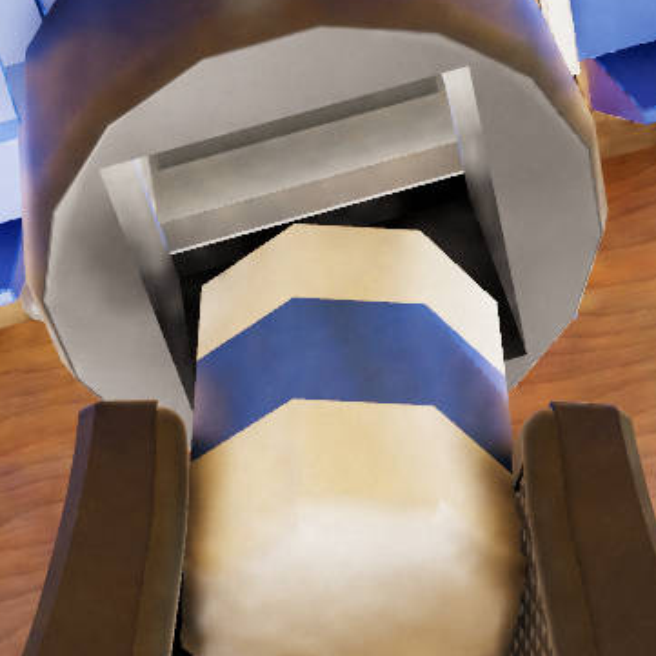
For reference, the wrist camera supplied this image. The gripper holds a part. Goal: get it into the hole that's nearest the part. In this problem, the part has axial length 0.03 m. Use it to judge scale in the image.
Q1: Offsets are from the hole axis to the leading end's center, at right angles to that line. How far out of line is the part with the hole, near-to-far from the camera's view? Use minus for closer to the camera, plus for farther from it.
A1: +2 mm

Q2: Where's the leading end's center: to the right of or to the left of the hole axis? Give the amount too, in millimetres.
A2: 0 mm

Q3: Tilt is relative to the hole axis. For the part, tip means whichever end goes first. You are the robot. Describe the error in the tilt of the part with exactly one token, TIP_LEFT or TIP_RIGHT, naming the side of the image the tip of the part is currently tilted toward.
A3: TIP_RIGHT

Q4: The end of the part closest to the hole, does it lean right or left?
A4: It leans right.

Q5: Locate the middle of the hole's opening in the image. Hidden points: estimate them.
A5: (327,267)

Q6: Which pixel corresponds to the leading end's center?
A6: (344,321)

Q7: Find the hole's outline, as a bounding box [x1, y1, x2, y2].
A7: [97, 64, 529, 444]

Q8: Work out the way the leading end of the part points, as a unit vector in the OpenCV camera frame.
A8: [0.00, -0.64, 0.76]

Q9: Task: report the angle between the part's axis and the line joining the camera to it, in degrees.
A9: 42

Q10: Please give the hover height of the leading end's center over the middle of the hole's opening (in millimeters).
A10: 5

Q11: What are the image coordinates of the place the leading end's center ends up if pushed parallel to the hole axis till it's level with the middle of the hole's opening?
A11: (334,283)
